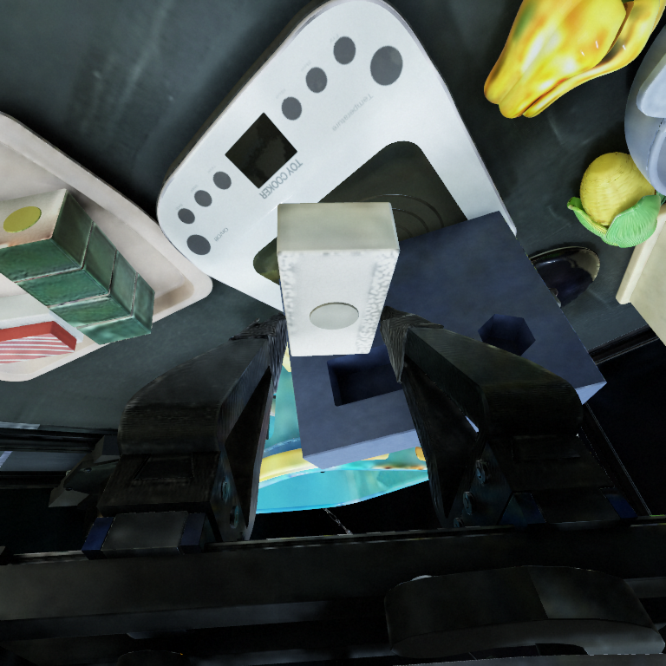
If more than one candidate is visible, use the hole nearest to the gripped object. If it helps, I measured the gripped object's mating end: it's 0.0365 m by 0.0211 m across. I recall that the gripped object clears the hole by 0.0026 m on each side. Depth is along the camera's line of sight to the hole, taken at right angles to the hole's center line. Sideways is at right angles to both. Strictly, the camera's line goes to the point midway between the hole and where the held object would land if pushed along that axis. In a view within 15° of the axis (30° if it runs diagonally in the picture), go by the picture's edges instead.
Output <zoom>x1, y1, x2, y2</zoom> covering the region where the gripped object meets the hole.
<zoom>160, 140, 470, 450</zoom>
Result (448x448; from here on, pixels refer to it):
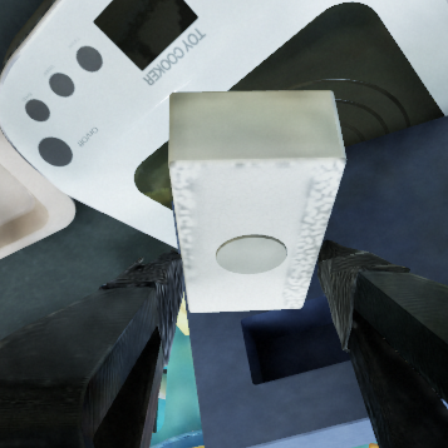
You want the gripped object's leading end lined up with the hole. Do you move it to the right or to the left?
Right
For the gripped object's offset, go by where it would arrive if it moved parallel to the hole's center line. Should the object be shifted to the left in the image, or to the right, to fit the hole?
It should be shifted to the right.
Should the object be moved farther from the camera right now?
No
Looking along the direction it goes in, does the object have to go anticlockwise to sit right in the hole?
Yes
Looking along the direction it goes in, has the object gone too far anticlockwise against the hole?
No
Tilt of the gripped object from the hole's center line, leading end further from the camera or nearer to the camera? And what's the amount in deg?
Further, 6°
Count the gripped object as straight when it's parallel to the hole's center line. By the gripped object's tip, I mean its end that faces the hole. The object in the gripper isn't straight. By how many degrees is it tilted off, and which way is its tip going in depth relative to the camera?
6°, tip away from the camera
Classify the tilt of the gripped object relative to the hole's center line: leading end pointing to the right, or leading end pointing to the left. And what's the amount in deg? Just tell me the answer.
Left, 15°
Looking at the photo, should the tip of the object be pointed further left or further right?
It should be pointed further right.
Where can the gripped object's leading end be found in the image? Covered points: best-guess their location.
x=244, y=282
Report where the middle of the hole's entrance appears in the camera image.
x=302, y=336
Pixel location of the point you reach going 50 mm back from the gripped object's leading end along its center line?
x=251, y=186
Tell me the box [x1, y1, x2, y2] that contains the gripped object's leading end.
[188, 253, 303, 314]
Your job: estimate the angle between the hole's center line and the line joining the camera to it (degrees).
24°
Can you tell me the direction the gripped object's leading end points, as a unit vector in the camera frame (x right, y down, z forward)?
[-0.04, 0.48, 0.88]
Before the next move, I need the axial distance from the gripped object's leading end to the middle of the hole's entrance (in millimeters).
25 mm
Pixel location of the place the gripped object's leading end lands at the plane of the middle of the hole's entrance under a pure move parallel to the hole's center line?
x=261, y=313
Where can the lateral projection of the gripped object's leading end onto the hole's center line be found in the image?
x=290, y=306
